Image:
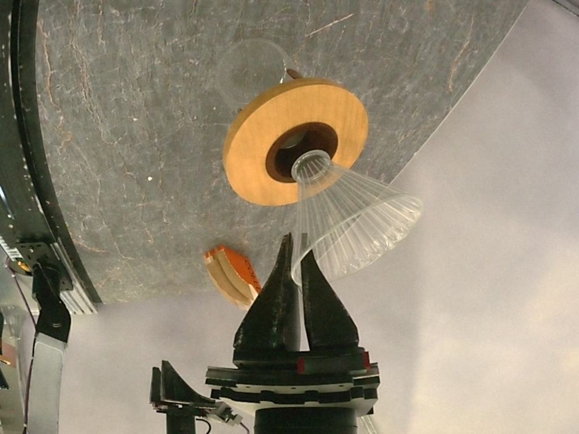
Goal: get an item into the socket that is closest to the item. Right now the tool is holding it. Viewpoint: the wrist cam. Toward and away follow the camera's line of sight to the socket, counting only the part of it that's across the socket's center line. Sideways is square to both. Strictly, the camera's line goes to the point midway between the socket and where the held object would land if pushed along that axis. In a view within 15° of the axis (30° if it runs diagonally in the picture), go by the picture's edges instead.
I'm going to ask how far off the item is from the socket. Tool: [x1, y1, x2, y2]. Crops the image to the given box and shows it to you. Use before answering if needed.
[230, 100, 450, 320]
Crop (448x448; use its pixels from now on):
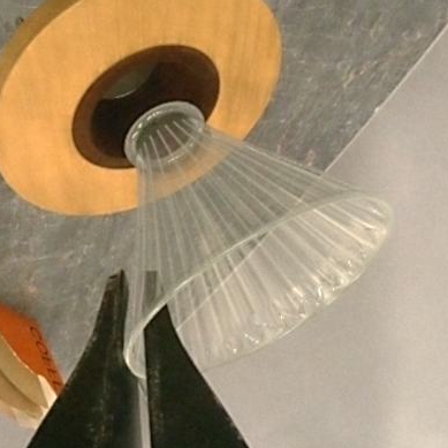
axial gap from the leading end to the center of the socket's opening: 4 mm

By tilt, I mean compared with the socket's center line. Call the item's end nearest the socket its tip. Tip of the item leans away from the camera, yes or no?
Yes

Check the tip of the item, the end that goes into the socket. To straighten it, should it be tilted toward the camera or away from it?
Toward the camera
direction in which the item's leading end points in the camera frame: [-0.37, -0.76, 0.54]
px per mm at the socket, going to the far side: 1.7
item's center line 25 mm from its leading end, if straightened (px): (193, 180)
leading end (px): (163, 134)
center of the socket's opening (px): (149, 112)
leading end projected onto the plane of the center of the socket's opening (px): (159, 127)
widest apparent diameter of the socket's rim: 123 px
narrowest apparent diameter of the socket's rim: 80 px

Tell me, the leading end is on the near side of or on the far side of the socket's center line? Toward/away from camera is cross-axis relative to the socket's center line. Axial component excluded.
far side

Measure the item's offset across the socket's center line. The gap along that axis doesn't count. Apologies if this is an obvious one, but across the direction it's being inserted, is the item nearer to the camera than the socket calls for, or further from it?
further
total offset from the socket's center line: 11 mm
